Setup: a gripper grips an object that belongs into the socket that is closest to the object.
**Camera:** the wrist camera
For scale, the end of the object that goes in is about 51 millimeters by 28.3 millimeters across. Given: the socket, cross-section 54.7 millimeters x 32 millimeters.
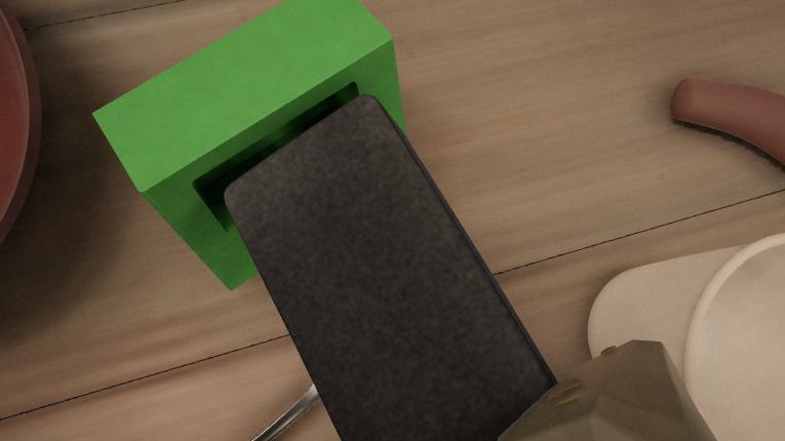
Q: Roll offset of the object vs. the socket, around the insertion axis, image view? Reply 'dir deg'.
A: ccw 16
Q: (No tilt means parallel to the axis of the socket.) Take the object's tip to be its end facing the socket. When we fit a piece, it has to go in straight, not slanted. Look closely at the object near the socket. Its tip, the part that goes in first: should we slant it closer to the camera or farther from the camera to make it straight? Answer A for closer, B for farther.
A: B
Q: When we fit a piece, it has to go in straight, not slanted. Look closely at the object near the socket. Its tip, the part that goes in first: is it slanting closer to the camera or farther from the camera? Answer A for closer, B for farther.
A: A
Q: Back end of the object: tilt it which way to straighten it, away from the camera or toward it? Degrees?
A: Toward the camera, 7°
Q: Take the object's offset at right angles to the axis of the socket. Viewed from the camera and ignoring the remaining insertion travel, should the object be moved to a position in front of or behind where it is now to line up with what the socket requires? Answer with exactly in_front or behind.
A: behind
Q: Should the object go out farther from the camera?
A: Yes
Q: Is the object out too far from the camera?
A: No
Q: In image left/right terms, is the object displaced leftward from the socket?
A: No
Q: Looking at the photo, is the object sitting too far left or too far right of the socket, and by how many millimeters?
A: Too far right, 6.9 mm
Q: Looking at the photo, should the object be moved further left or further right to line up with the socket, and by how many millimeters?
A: Further left, 6.9 mm
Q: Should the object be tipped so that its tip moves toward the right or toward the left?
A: Its tip should move toward the left.
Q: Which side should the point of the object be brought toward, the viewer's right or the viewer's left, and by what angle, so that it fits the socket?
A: The viewer's left, 8°
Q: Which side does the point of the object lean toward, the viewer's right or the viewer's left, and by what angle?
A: The viewer's right, 8°
